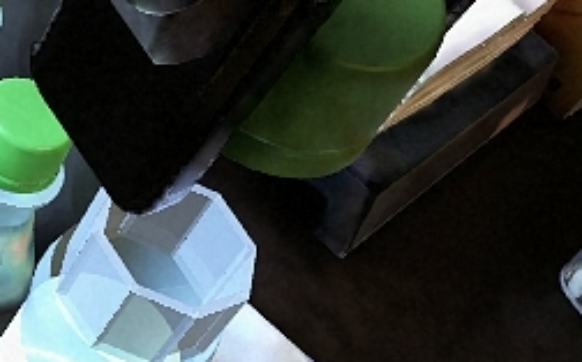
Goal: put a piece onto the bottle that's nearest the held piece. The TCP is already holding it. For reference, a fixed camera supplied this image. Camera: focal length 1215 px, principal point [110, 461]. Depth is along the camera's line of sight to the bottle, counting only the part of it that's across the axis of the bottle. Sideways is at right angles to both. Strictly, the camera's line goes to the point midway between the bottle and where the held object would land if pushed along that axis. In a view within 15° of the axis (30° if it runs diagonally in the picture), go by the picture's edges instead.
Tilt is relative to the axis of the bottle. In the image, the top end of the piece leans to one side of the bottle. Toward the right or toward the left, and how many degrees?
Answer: Toward the left, 2°

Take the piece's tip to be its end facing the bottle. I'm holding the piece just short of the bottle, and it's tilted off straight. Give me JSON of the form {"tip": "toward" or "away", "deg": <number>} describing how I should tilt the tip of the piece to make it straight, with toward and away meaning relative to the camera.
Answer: {"tip": "toward", "deg": 3}

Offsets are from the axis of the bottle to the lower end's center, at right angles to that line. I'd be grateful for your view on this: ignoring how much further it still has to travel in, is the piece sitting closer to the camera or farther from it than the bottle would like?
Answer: farther

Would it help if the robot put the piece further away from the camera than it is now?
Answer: No

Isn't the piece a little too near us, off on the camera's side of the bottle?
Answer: No
